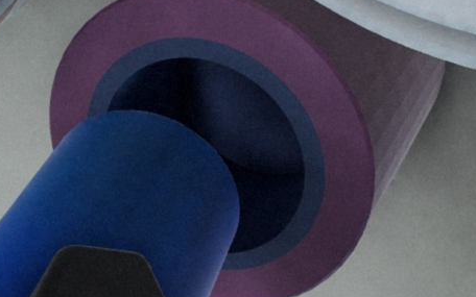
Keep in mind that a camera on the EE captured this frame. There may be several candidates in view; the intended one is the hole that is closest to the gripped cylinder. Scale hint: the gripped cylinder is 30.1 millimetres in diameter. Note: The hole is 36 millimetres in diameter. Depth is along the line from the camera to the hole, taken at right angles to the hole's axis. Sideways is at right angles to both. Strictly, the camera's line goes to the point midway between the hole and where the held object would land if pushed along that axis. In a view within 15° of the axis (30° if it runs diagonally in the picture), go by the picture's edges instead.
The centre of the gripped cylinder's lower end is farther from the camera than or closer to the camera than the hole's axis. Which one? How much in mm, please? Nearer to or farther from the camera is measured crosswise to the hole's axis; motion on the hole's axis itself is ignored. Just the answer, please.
0.1 mm closer
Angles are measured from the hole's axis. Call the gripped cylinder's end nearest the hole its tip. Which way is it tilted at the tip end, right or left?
left
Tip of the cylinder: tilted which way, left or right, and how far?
9° to the left
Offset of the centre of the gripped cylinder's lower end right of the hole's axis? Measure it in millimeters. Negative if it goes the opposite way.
-2.5
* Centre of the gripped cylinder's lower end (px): (144, 196)
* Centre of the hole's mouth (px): (199, 160)
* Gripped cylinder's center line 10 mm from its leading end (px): (123, 232)
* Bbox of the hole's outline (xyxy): [103, 58, 304, 253]
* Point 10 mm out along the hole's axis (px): (175, 186)
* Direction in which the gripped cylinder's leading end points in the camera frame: [0.27, -0.55, 0.79]
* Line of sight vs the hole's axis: 35°
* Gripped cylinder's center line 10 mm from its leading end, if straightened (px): (113, 227)
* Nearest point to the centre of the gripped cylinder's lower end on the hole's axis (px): (155, 207)
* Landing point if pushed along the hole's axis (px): (189, 149)
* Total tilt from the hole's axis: 9°
